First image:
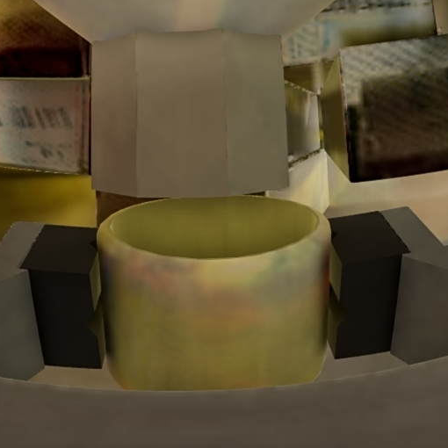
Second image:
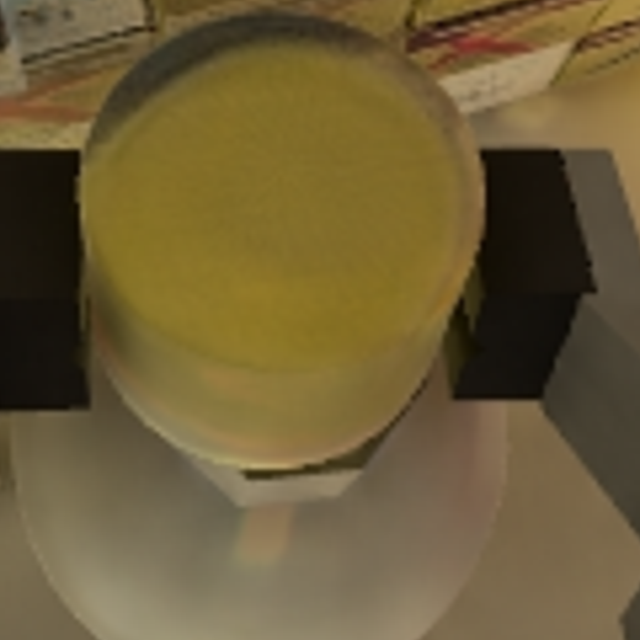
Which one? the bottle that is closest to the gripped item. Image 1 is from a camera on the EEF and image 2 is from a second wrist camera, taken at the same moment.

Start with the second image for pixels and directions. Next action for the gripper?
Tilt the gripped item's back end 9 degrees down in the image, pivoting on its leading end. Move the gripped item 3 mm right and 3 mm down in the image. Then push it straight on.
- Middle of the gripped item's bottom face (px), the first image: [213, 221]
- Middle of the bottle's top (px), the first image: [192, 187]
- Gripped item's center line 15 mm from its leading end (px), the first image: [215, 308]
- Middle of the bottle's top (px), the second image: [292, 338]
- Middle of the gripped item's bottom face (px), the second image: [267, 296]
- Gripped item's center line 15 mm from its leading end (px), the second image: [277, 224]
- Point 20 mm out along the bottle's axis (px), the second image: [311, 283]
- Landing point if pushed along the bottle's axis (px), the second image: [263, 311]
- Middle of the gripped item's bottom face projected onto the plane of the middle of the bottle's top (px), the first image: [212, 185]
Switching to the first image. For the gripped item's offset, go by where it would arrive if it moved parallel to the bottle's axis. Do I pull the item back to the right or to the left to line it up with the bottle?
left
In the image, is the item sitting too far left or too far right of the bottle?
Right
